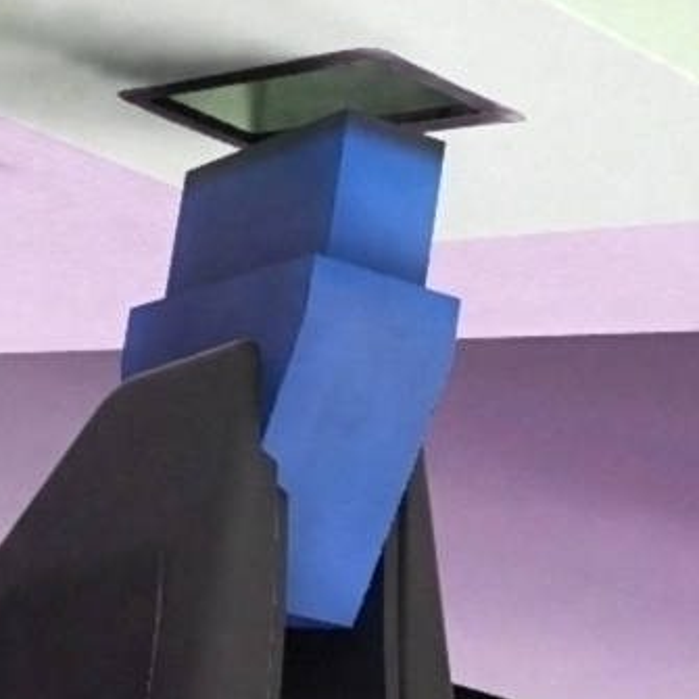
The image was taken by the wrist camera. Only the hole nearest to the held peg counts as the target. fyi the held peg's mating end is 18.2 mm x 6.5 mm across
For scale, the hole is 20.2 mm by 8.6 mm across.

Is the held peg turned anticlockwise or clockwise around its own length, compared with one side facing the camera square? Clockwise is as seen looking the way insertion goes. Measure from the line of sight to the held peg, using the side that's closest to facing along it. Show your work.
Across its leading end, its midline runs from (261, 141) to (357, 173)
Square to the camera, that would run from (253, 148) to (365, 166)
So it's rolled about 29° clockwise
Answer: Clockwise

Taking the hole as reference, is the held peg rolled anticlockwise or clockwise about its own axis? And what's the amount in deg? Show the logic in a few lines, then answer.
Across its leading end, its midline runs from (261, 141) to (357, 173)
Matched to the hole, that would run from (268, 139) to (350, 174)
So it's rolled about 11° anticlockwise
Answer: 11 deg anticlockwise

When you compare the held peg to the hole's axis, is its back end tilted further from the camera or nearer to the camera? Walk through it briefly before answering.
If it were straight, the held peg would be seen about 74° from end-on
It's seen about 72° from end-on
Its back end leans 74 - 72 = 2° nearer to the camera, so its leading end points further from the camera
Answer: Nearer

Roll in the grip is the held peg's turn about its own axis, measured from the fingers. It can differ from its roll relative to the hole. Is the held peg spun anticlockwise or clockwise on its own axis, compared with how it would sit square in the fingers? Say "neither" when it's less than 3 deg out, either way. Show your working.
Across its leading end, its midline runs from (261, 141) to (357, 173)
Square in the fingers, that would run from (269, 139) to (348, 175)
So it's rolled about 14° anticlockwise
Answer: Anticlockwise

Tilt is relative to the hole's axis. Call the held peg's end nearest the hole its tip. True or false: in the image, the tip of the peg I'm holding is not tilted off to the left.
False

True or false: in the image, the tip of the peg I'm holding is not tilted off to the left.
False

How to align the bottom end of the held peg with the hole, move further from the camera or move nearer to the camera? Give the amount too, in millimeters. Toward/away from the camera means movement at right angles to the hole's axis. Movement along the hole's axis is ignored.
0.2 mm further
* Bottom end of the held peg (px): (309, 157)
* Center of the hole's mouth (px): (308, 106)
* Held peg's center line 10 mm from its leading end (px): (283, 326)
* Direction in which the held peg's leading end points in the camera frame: [0.16, -0.96, 0.22]
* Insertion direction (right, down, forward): [0.19, -0.96, 0.18]
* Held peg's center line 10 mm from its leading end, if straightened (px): (276, 326)
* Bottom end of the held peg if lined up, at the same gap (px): (299, 156)
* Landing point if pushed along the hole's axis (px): (319, 107)
